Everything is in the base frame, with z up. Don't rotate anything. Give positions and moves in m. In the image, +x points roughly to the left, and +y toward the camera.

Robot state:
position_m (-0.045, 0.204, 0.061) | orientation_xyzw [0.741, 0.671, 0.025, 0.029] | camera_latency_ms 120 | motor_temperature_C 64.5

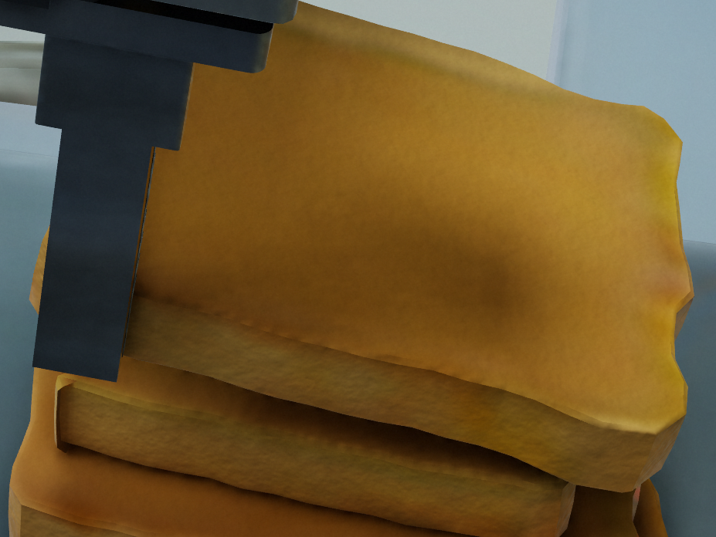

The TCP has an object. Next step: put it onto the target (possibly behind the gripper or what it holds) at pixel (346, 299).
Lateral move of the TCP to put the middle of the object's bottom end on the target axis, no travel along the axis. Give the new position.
(-0.041, 0.202, 0.061)
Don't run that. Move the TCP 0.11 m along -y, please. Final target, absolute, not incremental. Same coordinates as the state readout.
(-0.045, 0.094, 0.061)
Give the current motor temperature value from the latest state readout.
64.5 C
